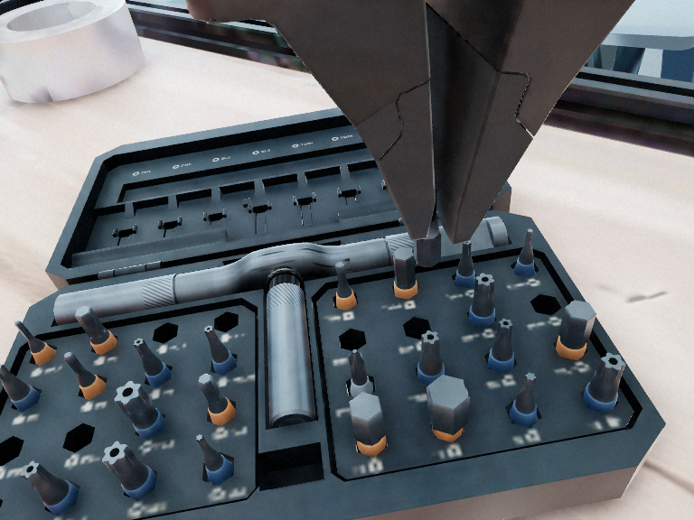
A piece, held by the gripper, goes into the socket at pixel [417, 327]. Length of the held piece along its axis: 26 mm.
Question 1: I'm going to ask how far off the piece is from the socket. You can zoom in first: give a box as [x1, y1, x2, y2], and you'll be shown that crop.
[370, 180, 550, 360]
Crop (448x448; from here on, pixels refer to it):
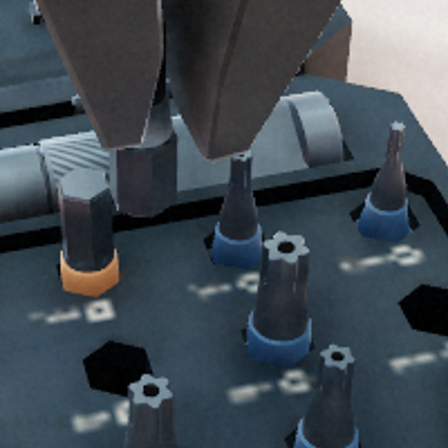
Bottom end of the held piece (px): (142, 199)
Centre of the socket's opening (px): (118, 367)
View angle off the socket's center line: 40°
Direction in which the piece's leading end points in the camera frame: [0.10, 0.74, 0.67]
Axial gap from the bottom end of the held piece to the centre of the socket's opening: 16.0 mm
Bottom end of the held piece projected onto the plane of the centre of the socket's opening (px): (145, 300)

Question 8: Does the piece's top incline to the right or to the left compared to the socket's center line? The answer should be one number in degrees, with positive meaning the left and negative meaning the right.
-1

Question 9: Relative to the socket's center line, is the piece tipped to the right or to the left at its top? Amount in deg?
Right, 1°

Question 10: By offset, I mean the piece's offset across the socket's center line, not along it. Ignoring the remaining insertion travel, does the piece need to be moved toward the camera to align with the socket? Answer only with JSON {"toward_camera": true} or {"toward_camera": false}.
{"toward_camera": true}

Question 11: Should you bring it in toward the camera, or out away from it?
In toward the camera
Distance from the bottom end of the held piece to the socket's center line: 10.4 mm
